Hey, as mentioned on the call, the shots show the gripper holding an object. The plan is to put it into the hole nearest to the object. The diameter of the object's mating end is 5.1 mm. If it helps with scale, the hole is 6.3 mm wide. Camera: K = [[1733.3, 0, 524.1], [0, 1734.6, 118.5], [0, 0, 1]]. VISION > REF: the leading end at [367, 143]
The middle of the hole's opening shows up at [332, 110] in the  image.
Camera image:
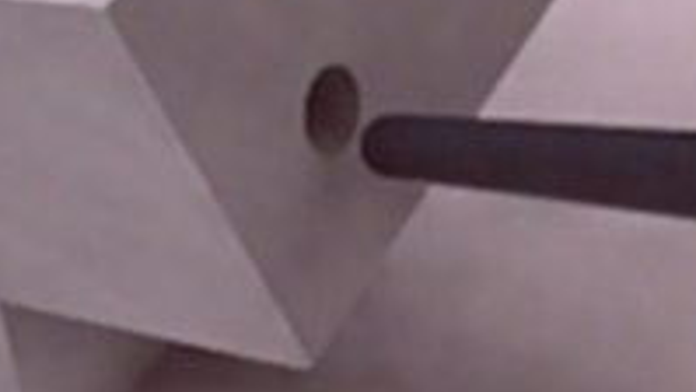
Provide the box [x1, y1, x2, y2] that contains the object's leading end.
[348, 112, 386, 175]

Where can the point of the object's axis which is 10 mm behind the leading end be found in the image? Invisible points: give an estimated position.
[490, 155]

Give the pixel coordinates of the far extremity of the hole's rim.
[360, 114]

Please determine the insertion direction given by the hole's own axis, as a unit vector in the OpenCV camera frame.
[-0.85, -0.10, 0.52]

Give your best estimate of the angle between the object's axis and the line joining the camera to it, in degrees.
52

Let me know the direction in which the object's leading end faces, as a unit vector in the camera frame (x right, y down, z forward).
[-0.84, -0.07, 0.54]

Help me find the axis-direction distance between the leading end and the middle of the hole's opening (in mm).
2

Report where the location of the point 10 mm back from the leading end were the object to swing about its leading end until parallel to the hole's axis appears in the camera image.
[492, 160]

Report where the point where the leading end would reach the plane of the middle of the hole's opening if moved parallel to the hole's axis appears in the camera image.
[342, 140]

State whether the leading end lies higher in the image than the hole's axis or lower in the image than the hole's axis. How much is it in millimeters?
2 mm lower

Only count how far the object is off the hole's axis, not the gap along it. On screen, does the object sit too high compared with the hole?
No

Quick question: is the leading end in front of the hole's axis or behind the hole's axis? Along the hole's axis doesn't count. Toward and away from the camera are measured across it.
Behind

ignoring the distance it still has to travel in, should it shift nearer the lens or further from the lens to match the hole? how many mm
nearer the lens, 2 mm

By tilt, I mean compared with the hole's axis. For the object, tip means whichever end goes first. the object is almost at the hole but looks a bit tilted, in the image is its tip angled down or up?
its tip is angled down.

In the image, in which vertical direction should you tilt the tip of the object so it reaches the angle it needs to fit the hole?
Up
